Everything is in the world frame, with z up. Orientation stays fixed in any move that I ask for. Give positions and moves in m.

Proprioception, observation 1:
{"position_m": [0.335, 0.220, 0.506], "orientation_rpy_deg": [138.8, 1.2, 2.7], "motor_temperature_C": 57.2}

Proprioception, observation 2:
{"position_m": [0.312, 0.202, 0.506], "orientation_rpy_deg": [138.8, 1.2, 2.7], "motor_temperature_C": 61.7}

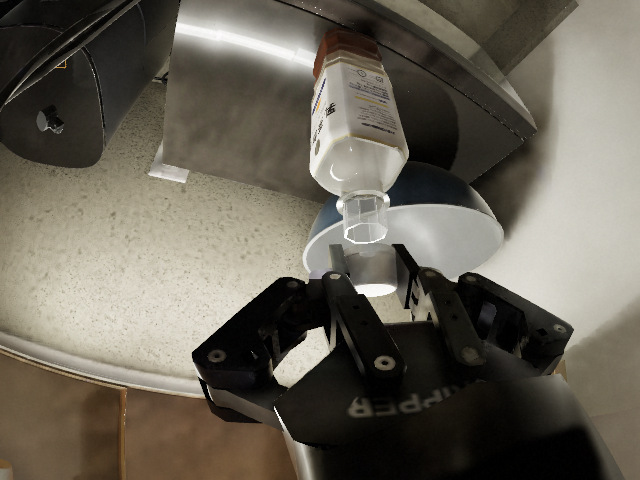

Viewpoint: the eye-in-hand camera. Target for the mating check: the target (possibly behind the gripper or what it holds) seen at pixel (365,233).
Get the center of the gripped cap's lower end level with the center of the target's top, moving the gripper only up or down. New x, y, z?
[0.312, 0.202, 0.493]

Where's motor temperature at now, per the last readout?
61.7 C

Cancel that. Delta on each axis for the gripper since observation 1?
[-0.023, -0.018, 0.000]
